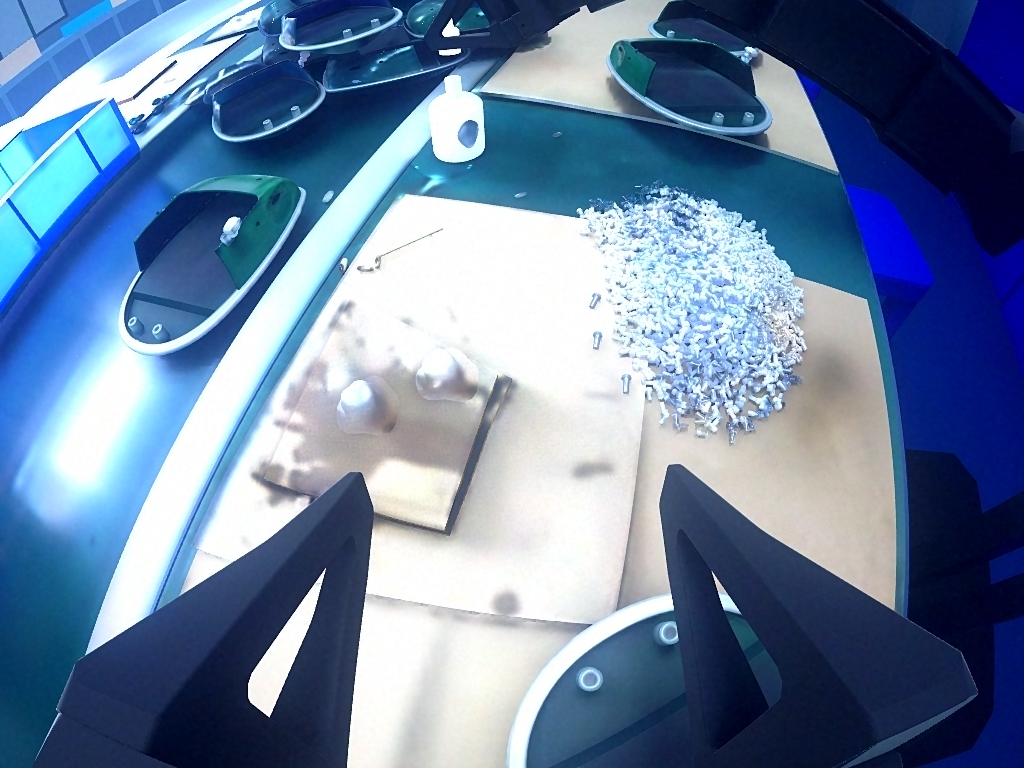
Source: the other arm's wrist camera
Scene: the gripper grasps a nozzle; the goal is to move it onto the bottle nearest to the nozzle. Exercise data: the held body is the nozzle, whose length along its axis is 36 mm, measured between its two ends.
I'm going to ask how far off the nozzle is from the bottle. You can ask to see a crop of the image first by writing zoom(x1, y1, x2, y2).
zoom(400, 10, 500, 110)
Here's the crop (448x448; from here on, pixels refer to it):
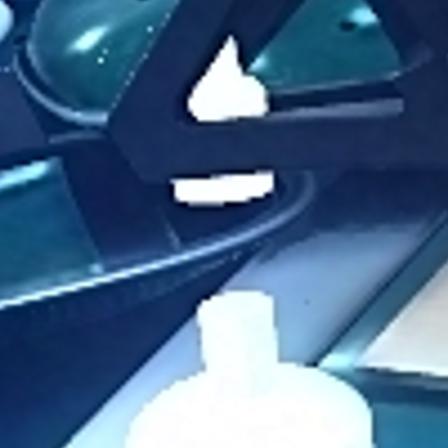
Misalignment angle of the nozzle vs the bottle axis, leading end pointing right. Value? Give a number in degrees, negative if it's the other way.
-1
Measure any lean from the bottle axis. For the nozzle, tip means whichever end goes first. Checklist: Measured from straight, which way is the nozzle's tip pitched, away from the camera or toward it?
The tip is pitched 5° toward the camera.
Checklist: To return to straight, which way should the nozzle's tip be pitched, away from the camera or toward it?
The tip should be pitched 5° away from the camera.
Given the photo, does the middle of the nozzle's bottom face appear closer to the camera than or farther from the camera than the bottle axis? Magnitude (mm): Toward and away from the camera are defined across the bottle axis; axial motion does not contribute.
Unclear from this view: somewhere between 5.0 mm closer and 5.0 mm farther. A closer look or another angle would help.
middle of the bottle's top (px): [234, 304]
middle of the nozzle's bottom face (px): [223, 190]
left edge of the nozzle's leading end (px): [174, 195]
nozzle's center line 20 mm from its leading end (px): [214, 86]
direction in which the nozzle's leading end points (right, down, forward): [0.02, 0.59, 0.81]
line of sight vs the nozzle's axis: 75 degrees
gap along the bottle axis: 22.4 mm
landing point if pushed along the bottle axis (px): [236, 300]
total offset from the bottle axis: 2.4 mm
